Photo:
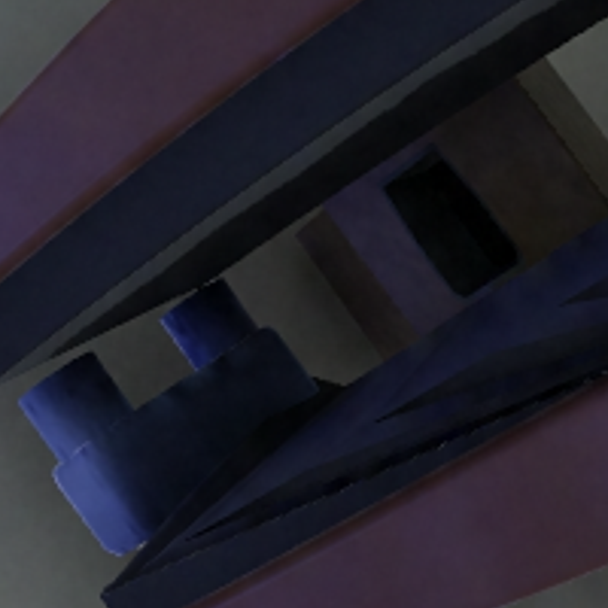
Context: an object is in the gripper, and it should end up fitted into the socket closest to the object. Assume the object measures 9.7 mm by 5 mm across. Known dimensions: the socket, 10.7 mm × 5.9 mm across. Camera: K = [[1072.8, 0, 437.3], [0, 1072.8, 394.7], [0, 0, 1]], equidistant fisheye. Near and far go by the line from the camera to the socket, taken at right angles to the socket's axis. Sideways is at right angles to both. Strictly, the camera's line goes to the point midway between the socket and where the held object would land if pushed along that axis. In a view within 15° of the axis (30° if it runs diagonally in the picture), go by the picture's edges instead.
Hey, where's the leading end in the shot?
(262, 345)
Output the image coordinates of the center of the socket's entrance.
(450, 224)
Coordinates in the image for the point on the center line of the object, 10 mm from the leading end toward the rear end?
(169, 409)
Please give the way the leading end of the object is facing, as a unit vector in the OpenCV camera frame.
[0.39, -0.39, 0.84]
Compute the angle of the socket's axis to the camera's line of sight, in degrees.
20
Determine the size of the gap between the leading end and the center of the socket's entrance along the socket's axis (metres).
0.0181
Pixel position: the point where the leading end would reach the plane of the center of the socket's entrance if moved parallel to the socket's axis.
(366, 280)
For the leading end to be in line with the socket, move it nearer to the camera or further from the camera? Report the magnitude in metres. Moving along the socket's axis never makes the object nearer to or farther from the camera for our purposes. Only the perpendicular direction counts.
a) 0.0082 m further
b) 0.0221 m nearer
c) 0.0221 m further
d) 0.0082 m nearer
d
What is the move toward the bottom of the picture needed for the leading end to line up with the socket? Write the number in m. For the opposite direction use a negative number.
-0.0003
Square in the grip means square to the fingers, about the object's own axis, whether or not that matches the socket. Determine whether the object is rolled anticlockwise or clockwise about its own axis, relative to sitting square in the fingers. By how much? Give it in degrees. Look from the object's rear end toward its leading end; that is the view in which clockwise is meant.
3° anticlockwise
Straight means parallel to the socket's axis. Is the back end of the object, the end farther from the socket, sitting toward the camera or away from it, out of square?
Away from it
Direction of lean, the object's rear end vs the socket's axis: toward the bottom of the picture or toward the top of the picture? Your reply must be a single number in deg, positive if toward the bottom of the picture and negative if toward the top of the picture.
+1
